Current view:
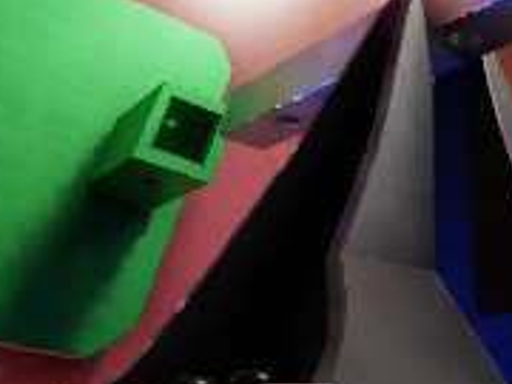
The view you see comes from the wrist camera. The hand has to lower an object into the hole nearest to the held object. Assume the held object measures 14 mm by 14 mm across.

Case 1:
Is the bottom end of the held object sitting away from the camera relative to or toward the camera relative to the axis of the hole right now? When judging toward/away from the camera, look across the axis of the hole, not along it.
away
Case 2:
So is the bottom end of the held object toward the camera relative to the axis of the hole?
no
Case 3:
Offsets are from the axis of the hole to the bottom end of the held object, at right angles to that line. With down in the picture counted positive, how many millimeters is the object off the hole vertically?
6 mm
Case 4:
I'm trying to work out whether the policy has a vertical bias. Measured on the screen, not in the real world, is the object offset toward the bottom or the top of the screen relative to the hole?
Bottom
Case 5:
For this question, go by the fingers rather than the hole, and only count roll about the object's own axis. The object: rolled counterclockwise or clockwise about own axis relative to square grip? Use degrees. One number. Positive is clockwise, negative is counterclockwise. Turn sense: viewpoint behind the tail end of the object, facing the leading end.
+1
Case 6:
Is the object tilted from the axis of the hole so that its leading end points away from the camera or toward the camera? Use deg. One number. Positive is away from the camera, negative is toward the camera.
-4
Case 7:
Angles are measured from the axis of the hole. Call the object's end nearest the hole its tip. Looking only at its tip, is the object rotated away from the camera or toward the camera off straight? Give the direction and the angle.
Toward the camera, 4°
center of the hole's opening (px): (187, 131)
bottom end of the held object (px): (242, 122)
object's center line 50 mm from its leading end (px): (348, 70)
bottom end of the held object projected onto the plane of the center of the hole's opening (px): (215, 137)
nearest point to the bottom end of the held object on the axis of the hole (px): (212, 115)
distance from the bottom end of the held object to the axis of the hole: 0.9 cm
